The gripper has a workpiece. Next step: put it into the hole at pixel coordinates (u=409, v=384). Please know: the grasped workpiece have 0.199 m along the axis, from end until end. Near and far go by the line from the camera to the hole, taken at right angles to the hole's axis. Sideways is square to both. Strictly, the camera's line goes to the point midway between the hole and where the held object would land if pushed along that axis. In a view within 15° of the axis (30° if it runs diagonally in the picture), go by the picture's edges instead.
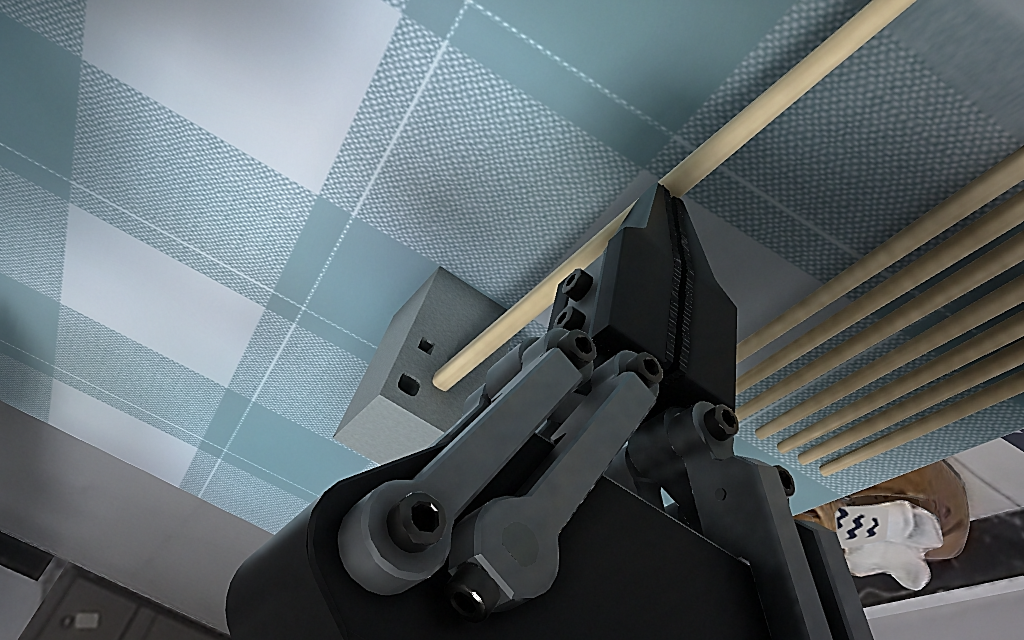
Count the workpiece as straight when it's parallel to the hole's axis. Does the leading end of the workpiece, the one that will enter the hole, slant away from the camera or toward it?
toward
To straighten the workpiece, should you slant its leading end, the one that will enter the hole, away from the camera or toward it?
away
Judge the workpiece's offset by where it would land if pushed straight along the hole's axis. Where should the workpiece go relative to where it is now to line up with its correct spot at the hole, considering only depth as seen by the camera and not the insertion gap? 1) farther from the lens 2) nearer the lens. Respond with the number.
2
